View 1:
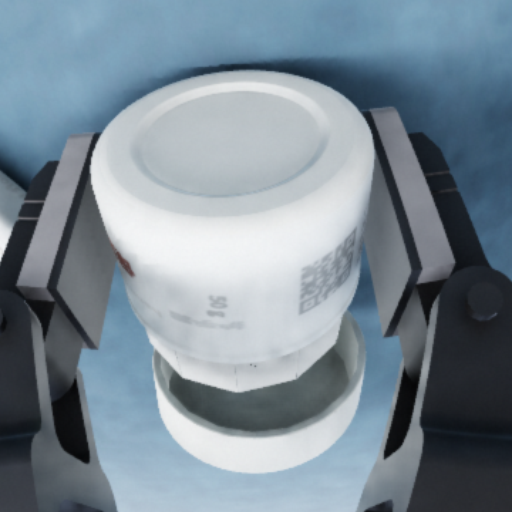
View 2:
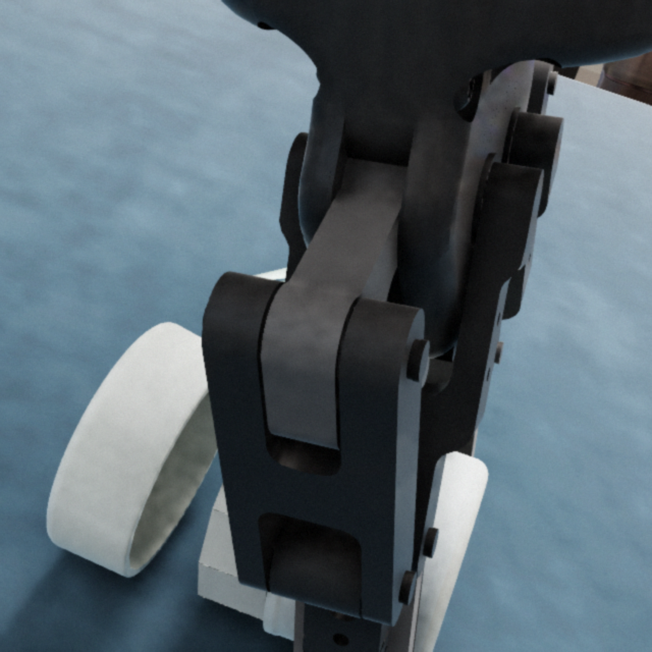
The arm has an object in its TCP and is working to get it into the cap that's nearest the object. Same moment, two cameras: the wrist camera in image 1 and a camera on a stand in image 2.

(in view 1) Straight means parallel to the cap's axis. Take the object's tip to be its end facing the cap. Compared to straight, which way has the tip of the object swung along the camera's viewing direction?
Away from the camera

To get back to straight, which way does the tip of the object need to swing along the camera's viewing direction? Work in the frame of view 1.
Toward the camera

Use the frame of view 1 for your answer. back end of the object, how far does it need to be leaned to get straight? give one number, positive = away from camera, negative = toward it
+8°

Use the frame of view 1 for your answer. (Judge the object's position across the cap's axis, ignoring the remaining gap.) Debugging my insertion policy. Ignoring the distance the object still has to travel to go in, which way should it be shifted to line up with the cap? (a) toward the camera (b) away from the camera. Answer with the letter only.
a

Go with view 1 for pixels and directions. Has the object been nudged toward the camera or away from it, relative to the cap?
Away from it

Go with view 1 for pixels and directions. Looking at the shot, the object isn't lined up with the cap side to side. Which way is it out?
Left
